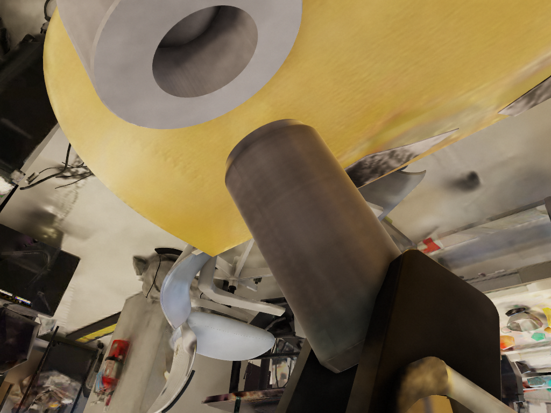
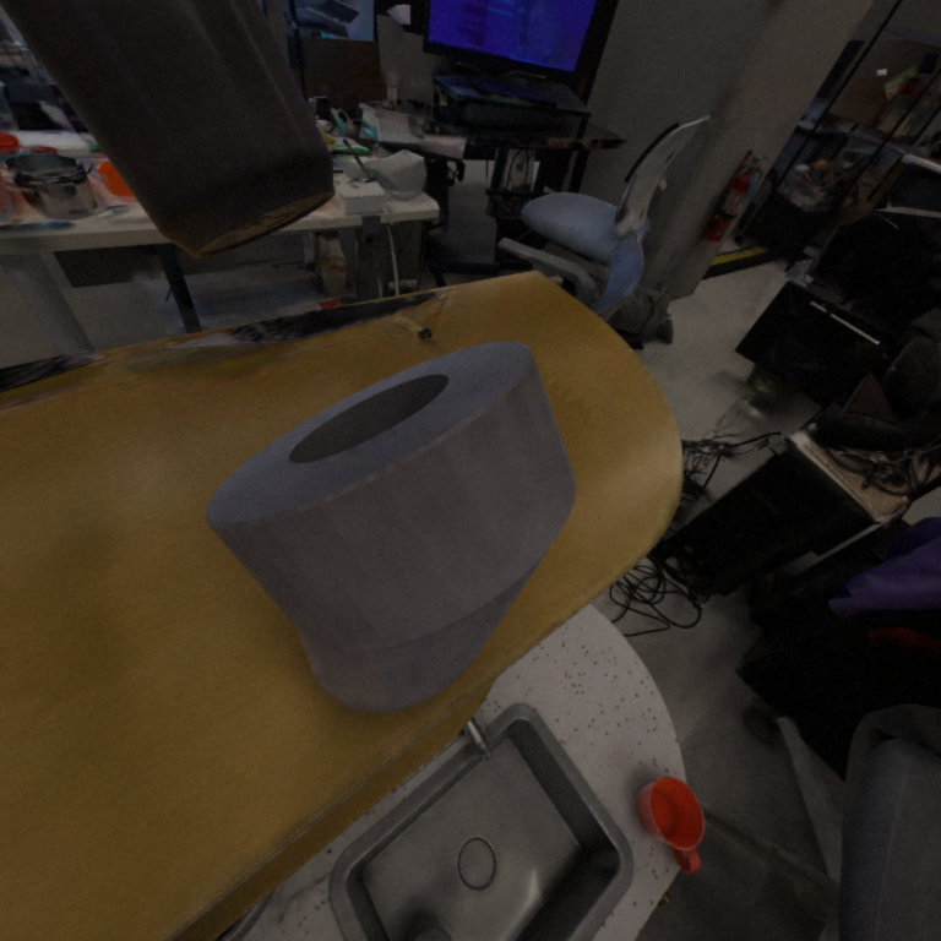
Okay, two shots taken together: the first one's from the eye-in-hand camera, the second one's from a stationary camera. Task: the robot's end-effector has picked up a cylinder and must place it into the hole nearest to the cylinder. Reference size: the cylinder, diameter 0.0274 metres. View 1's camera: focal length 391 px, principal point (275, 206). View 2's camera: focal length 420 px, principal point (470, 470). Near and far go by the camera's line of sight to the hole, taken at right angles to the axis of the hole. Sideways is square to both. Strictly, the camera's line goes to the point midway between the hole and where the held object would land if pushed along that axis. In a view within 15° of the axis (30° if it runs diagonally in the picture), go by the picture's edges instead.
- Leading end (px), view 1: (266, 151)
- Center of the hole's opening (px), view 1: (207, 56)
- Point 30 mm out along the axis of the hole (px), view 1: (259, 140)
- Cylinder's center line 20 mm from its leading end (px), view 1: (304, 213)
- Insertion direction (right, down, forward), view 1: [-0.49, -0.83, 0.28]
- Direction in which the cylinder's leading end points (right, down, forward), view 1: [-0.47, -0.81, 0.37]
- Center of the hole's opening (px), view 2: (369, 414)
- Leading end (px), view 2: (266, 226)
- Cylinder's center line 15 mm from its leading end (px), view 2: (199, 109)
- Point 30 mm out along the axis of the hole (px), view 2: (273, 243)
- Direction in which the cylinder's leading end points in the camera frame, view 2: [0.38, 0.78, 0.50]
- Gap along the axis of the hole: 32.8 mm
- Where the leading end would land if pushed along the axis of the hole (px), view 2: (370, 411)
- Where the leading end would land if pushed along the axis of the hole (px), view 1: (210, 60)
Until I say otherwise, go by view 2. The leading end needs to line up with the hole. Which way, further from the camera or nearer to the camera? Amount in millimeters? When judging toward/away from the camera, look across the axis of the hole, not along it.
2.1 mm nearer
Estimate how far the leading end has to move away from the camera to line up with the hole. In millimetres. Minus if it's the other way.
-2.1
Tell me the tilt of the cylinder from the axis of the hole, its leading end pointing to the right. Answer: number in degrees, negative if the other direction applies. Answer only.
1
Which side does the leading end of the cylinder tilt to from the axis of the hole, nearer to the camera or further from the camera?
Further
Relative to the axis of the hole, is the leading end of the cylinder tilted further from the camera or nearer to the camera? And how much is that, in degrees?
5 degrees further
